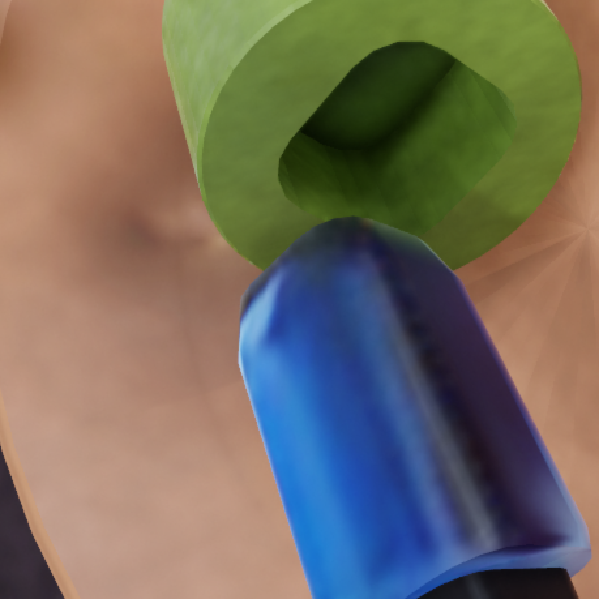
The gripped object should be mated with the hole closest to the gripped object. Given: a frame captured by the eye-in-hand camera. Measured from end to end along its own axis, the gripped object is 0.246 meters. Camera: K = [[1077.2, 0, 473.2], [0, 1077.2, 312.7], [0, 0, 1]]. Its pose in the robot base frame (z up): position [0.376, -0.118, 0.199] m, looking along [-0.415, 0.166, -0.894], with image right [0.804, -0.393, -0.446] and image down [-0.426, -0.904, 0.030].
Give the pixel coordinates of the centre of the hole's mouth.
(400, 150)
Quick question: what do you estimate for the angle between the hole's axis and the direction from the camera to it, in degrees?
41
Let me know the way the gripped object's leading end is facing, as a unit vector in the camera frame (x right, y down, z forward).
[-0.38, -0.79, 0.49]
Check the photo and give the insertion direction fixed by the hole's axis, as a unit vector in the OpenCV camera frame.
[-0.33, -0.69, 0.64]
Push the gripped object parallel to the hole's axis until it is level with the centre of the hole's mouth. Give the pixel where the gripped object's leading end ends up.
(301, 187)
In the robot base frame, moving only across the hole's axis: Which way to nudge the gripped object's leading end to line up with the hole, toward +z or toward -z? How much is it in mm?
6.8 mm -z
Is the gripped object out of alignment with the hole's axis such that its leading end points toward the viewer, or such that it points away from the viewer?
toward
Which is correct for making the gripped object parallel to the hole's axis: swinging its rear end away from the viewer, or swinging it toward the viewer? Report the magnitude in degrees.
11 degrees toward
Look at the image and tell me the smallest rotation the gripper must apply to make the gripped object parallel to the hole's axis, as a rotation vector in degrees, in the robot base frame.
[-10, 0, 4]
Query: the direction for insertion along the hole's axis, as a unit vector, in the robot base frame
[-0.24, 0.86, -0.45]
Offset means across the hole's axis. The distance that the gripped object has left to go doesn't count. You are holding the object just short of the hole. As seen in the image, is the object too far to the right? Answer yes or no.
No
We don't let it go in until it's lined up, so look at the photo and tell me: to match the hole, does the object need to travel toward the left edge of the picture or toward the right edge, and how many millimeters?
Toward the right edge, 13.6 mm
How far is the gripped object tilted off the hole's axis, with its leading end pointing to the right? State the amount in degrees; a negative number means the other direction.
-1
